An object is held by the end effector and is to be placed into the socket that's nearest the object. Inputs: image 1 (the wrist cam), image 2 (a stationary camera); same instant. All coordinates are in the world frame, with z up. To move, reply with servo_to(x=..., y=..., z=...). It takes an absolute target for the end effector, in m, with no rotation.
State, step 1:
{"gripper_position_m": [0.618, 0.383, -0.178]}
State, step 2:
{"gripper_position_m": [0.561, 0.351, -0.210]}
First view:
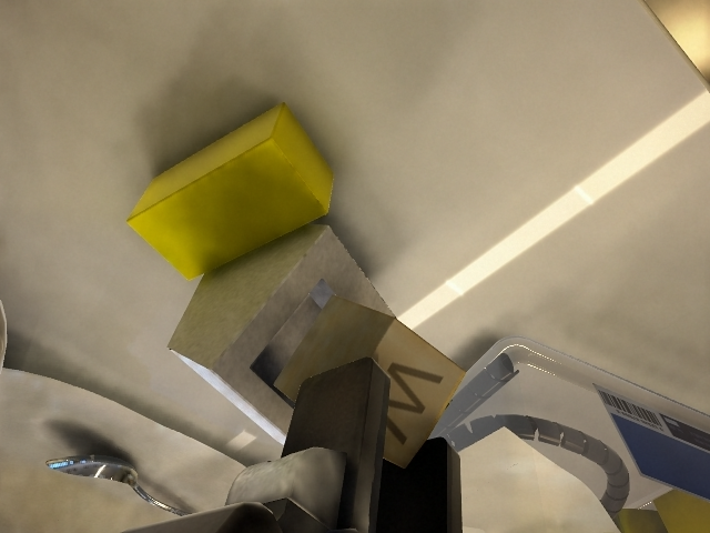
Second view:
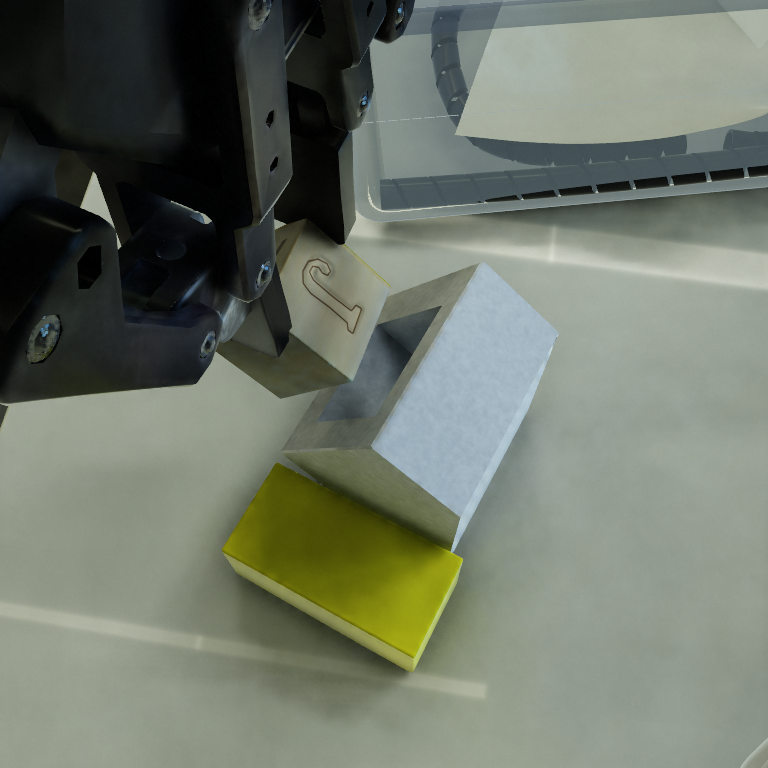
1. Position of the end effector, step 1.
[0.618, 0.383, -0.178]
